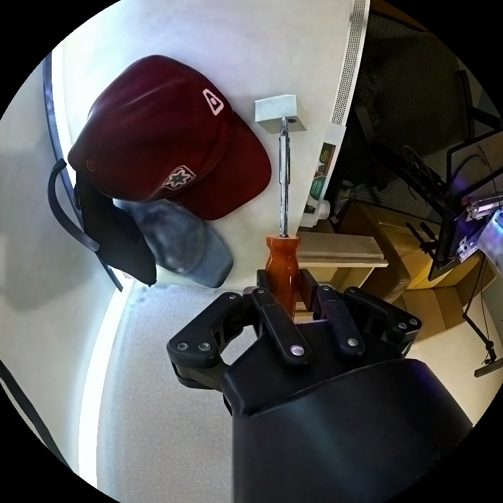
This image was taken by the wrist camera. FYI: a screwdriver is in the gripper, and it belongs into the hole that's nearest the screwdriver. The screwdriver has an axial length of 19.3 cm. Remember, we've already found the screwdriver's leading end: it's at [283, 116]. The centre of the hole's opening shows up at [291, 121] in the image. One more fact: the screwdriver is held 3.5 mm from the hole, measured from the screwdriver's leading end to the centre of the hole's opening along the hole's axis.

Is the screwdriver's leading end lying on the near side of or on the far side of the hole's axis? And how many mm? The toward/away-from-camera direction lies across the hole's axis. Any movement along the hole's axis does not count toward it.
Unclear from this view: somewhere between 23.0 mm to the near side and 13.0 mm to the near side. A closer look or another angle would help.
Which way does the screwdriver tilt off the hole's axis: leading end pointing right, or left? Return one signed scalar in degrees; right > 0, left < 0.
-1
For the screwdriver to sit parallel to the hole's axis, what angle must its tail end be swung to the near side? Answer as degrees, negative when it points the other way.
0
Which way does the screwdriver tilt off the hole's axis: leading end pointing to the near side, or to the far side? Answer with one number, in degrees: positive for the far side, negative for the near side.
0
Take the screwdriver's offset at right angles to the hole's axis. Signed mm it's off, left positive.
6.7 mm
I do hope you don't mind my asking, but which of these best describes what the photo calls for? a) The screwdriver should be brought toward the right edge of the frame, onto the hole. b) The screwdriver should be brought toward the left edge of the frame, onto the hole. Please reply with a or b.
a
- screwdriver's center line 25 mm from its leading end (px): [284, 141]
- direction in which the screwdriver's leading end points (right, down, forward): [0.01, -0.98, -0.21]
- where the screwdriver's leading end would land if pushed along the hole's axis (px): [283, 113]
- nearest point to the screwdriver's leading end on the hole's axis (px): [291, 124]
